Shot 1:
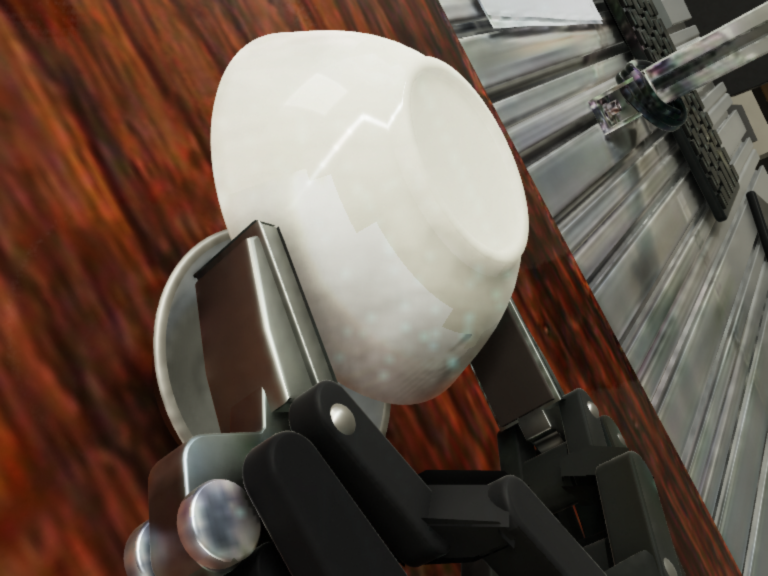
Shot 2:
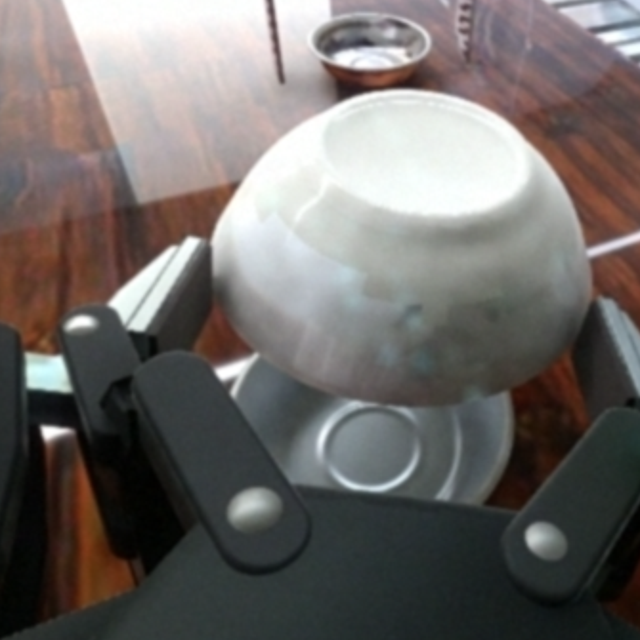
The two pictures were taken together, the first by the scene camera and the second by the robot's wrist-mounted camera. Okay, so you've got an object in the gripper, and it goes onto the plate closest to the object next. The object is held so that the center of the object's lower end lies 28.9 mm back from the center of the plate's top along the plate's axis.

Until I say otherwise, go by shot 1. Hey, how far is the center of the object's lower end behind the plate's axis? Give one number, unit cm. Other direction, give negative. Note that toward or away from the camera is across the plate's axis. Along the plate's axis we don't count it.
+1.98

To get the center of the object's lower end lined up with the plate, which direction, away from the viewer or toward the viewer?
toward

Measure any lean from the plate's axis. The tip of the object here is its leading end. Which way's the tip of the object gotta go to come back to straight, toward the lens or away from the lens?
Away

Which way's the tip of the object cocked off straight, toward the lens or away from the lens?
Toward

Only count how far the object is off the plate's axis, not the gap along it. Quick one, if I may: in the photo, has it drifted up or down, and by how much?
Up, 25.5 mm
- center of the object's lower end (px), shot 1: (367, 212)
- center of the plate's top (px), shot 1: (290, 360)
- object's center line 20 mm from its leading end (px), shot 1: (429, 180)
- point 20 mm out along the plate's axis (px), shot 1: (341, 339)
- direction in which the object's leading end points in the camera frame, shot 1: [-0.76, 0.33, 0.55]
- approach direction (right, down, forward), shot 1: [-0.71, 0.32, 0.63]
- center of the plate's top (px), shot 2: (370, 407)
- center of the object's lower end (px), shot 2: (409, 249)
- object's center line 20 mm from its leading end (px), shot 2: (418, 189)
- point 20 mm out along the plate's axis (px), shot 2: (368, 362)
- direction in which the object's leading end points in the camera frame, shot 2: [-0.15, 0.69, 0.70]
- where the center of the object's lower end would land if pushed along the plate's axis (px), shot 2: (407, 319)
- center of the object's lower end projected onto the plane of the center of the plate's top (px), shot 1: (296, 252)

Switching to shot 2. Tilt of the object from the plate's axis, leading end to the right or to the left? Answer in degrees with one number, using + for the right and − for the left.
-5

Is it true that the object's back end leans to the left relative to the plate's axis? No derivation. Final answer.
no

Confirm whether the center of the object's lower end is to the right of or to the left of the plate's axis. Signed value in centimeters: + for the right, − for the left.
+1.04
